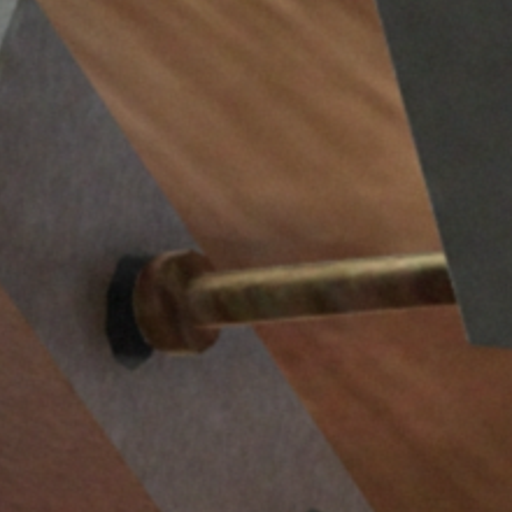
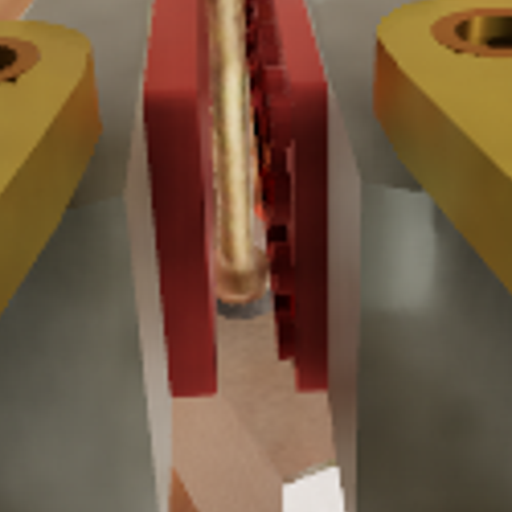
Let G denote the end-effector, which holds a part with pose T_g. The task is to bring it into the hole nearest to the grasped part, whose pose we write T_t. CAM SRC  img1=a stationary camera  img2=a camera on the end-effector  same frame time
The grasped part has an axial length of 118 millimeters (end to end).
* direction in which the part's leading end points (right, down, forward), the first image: [-0.84, 0.07, 0.53]
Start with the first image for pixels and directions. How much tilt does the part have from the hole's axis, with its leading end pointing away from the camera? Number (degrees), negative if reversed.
6.4
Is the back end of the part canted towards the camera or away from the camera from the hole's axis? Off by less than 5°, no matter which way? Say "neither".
towards
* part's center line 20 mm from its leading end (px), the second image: (233, 172)
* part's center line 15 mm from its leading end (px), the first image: (305, 291)
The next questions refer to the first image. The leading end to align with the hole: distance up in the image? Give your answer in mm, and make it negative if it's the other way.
0
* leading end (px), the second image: (239, 285)
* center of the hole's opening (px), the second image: (243, 296)
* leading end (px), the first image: (156, 305)
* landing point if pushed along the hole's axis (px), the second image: (240, 297)
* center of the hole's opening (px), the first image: (134, 308)
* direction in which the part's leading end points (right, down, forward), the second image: [0.07, 0.77, 0.63]
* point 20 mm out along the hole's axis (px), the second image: (235, 168)
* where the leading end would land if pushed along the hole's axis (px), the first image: (136, 303)
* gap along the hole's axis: 2 mm
